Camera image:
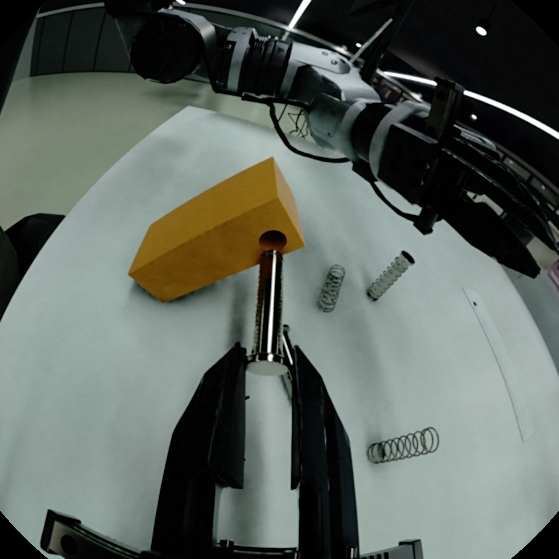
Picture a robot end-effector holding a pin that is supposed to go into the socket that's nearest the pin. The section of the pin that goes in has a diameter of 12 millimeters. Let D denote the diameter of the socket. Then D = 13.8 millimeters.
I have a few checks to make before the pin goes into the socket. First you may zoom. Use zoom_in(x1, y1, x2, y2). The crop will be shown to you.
zoom_in(210, 220, 340, 350)
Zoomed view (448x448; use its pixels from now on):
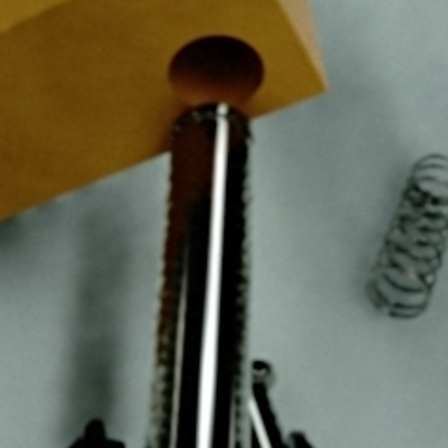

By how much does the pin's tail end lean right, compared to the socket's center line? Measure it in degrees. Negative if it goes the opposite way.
-4.9
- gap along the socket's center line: 2.7 mm
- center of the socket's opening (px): [216, 73]

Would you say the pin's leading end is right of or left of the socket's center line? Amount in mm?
left, 1.0 mm

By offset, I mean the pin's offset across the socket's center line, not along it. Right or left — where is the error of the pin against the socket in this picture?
Left
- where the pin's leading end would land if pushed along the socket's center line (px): [212, 118]
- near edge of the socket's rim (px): [213, 35]
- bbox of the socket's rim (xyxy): [167, 35, 264, 109]

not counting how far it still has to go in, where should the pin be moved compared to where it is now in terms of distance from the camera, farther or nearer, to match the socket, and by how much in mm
nearer, 8.6 mm
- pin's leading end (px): [213, 130]
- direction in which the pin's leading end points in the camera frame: [0.02, -0.76, 0.65]
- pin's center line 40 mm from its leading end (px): [200, 370]
